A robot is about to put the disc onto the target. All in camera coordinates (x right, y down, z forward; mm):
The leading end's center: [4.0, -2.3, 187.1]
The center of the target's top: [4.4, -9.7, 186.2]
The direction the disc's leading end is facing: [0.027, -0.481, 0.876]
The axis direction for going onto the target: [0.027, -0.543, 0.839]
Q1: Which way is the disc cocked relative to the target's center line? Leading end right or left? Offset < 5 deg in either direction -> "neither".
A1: neither
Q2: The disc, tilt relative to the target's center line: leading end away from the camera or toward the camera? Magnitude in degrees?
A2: away, 4 deg
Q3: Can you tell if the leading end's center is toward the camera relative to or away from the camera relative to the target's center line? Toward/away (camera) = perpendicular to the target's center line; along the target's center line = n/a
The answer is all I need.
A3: away
